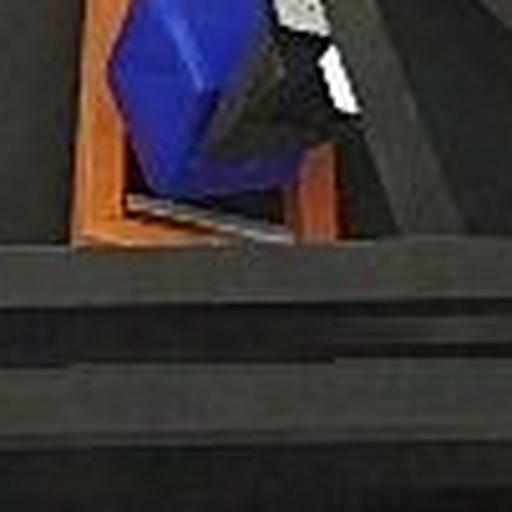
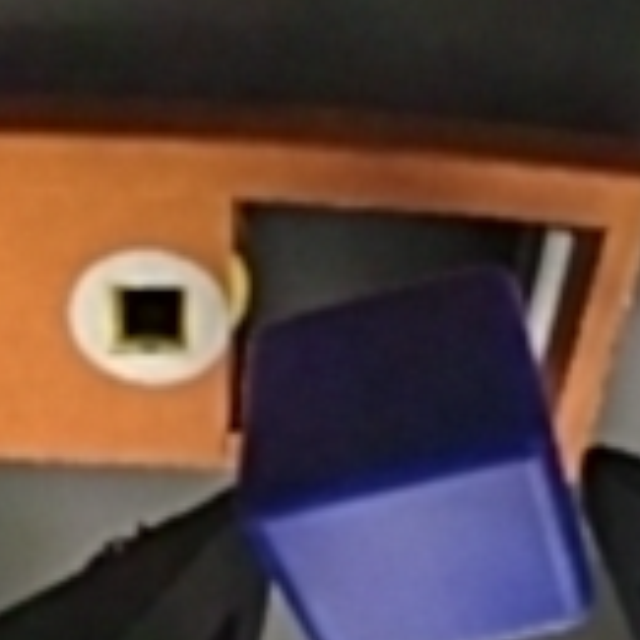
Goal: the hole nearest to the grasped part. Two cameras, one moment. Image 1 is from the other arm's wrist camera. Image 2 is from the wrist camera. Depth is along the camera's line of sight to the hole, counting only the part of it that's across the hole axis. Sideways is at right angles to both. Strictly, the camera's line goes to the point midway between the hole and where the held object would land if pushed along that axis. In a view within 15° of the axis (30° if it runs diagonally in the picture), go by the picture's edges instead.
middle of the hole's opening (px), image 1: (212, 147)
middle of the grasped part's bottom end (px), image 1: (195, 131)
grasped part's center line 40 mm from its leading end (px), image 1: (240, 19)
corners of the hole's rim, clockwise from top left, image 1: (128, 48), (294, 83), (303, 256), (121, 218)
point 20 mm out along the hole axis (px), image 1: (233, 93)
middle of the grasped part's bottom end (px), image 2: (407, 382)
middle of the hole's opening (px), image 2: (404, 333)
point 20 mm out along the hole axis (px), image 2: (412, 416)
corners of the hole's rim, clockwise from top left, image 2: (233, 198), (606, 227), (546, 447), (225, 431)
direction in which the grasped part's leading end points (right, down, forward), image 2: [-0.09, -0.69, 0.72]
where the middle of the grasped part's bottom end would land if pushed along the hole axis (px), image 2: (405, 362)
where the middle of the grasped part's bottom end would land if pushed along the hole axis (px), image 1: (190, 145)
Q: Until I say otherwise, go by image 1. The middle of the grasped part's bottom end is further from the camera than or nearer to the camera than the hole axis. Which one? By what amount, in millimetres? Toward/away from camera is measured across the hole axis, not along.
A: nearer, 2 mm
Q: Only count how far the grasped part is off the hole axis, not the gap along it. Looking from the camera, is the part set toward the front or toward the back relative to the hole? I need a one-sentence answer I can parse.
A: It is set toward the front.
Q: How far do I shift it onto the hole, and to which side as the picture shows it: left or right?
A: 5 mm to the right
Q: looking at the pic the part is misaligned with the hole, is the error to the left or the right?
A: to the left
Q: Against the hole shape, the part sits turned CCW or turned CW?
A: CCW
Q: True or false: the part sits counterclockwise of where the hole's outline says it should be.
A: True.
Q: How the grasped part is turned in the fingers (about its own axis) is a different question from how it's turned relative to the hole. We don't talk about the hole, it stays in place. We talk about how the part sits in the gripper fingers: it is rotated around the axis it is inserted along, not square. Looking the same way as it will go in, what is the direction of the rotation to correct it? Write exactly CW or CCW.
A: CW
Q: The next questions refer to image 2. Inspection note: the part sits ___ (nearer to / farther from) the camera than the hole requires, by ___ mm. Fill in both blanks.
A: Farther from, 6 mm
